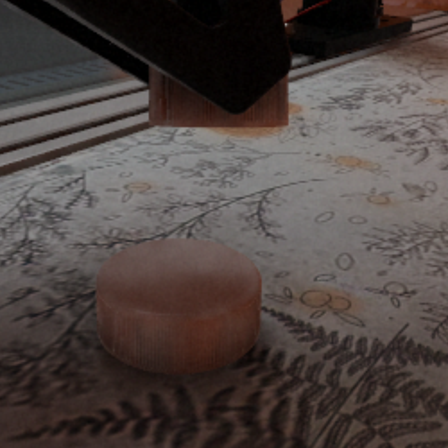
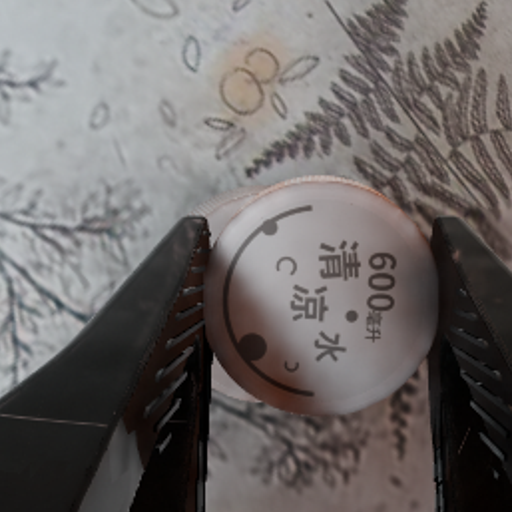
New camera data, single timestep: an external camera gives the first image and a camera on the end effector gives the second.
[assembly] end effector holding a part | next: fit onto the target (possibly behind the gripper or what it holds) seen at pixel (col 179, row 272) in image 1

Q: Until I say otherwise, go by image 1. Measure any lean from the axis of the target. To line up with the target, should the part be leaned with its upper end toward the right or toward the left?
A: Its upper end should be leaned toward the right.
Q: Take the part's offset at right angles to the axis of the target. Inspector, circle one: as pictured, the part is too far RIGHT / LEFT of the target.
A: Right
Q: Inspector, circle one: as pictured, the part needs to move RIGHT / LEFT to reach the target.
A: Left
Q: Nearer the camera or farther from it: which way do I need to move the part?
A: Nearer the camera.
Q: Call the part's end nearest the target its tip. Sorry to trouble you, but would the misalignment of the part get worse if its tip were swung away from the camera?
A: No
